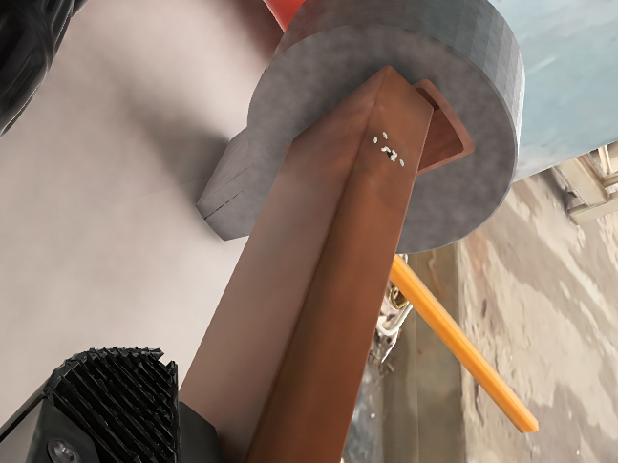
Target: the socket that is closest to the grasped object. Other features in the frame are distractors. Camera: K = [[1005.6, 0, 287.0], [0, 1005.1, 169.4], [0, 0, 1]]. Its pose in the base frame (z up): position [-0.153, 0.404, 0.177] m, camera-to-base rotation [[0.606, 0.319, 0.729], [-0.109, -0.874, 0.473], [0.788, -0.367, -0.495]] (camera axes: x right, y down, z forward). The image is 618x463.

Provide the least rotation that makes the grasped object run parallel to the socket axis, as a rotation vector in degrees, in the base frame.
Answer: [-1, 0, 0]
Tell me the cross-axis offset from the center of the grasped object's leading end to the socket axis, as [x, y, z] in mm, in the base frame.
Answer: [8.1, -5.3, -0.9]
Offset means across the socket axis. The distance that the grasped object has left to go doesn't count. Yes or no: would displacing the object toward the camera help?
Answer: No
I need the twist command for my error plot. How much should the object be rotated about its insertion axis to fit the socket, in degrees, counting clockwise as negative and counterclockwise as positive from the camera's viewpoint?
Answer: -11.8°
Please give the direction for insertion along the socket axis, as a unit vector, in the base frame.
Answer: [0.54, 0.84, 0.00]
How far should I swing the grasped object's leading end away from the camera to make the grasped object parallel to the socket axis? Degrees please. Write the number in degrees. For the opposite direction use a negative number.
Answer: 0.6
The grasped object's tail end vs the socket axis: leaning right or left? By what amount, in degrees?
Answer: Left, 0.7°
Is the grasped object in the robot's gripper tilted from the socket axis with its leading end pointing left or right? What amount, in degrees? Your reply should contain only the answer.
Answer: Right, 0.7°
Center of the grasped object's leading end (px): (360, 125)
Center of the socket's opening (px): (377, 148)
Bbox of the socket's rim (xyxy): [291, 84, 468, 206]
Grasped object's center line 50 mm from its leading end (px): (320, 235)
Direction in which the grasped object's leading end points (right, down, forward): [0.25, -0.57, 0.79]
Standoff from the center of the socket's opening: 2.0 mm
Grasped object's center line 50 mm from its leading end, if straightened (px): (323, 234)
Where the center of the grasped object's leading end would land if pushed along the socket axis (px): (362, 121)
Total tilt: 0.9°
